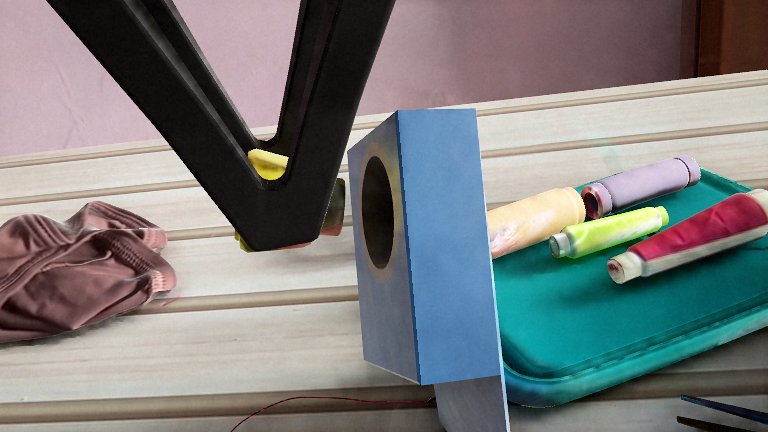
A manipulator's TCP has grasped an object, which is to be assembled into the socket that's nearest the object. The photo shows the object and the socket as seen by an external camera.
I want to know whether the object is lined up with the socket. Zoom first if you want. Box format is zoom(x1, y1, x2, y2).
zoom(220, 50, 450, 280)
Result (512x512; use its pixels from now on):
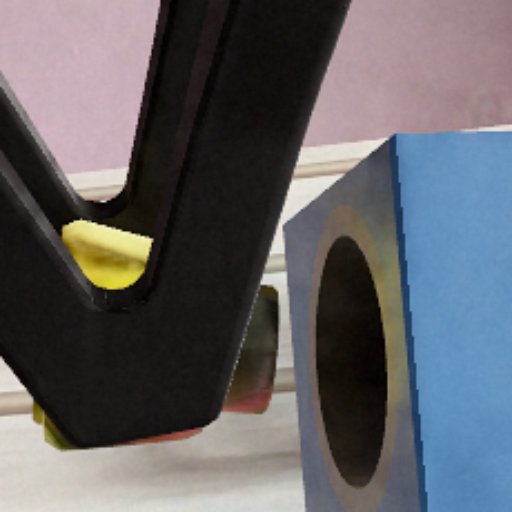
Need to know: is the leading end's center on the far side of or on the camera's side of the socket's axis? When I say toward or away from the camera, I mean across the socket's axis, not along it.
Camera's side
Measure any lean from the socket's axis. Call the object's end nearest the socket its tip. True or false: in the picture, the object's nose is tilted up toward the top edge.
False
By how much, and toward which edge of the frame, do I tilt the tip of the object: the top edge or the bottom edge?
7.2° toward the top edge
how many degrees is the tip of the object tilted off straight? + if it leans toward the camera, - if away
+6.3°
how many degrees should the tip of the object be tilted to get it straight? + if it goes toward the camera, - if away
-6.3°
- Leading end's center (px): x=271, y=351
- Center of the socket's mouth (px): x=348, y=363
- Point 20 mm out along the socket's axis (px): x=158, y=375
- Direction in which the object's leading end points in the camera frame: [0.98, 0.06, 0.17]
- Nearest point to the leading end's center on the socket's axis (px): x=269, y=368
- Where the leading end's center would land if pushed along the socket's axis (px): x=350, y=346
